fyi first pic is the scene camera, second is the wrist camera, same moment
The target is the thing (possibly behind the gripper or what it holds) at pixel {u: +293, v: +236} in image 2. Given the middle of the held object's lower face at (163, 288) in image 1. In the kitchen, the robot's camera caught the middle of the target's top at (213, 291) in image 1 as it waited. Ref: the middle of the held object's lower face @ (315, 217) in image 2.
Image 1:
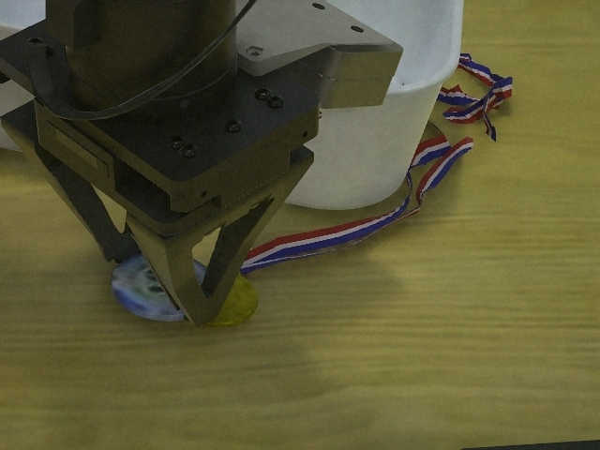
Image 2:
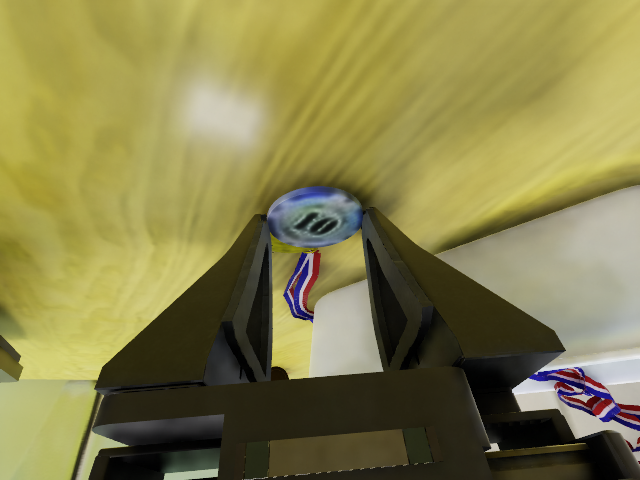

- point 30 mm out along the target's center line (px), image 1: (223, 227)
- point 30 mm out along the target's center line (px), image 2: (295, 297)
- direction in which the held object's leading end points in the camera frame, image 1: [-0.13, 0.81, 0.57]
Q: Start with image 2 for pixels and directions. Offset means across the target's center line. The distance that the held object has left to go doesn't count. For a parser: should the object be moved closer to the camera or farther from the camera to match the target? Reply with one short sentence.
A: It should be moved farther from the camera.
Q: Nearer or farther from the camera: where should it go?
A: farther
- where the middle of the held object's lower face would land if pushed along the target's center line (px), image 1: (163, 291)
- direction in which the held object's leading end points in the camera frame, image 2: [-0.08, -0.85, 0.52]
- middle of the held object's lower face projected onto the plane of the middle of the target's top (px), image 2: (315, 214)
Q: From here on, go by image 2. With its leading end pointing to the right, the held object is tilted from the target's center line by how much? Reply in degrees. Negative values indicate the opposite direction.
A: -0.8
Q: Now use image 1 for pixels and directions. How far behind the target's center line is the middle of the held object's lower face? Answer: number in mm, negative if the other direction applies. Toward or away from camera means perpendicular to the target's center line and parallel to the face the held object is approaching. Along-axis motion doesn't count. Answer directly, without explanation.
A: -5
